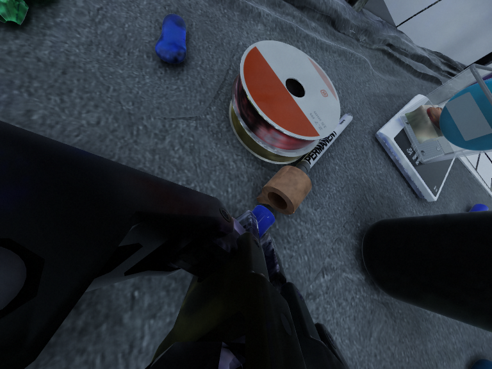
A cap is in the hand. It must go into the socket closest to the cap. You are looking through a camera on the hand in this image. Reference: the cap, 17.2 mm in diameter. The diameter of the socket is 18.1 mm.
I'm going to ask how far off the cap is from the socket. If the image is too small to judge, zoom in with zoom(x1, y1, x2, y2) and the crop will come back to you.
zoom(230, 160, 330, 260)
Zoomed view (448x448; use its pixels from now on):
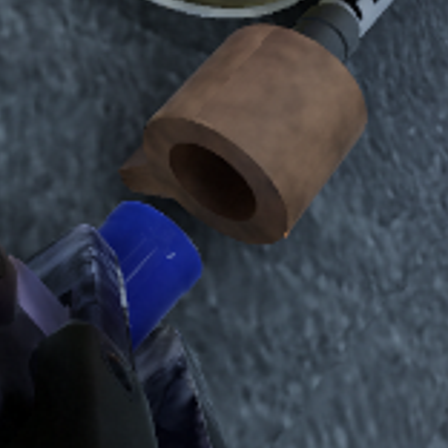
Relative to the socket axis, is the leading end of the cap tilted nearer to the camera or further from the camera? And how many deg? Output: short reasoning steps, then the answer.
Leading end at (161, 237)
10 mm back along its center line: (122, 281)
If it were straight, that would be at (123, 282)
The difference has a component of 0.1 px nearer to the camera
At about 2.0 px/mm, that's 0.1 / 2.0 = 0.0 mm
Its rear end leans asin(0.0 / 10) = 0° that way
So: 0°
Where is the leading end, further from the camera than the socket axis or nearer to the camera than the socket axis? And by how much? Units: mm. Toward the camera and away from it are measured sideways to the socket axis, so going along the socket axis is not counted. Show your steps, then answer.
Leading end at (161, 237), socket at (211, 182)
Gap along the axis ≈ 14.5 mm
Pushed straight in, it lands at (212, 177)
Its miss has a component of 4.7 px nearer to the camera
Scale that way ≈ 2.78 px/mm
Offset = 4.7 / 2.78 = 1.7 mm
So: 1.7 mm nearer
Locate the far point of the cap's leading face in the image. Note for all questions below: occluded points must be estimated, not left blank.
(148, 252)
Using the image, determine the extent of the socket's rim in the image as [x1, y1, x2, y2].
[168, 142, 256, 221]
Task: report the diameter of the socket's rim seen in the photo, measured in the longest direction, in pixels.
107
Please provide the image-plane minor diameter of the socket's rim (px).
50
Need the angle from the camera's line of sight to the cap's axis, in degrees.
67
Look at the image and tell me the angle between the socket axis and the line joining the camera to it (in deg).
62
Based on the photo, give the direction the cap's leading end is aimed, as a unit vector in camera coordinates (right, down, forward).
[0.66, -0.62, 0.42]
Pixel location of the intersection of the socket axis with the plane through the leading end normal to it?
(160, 242)
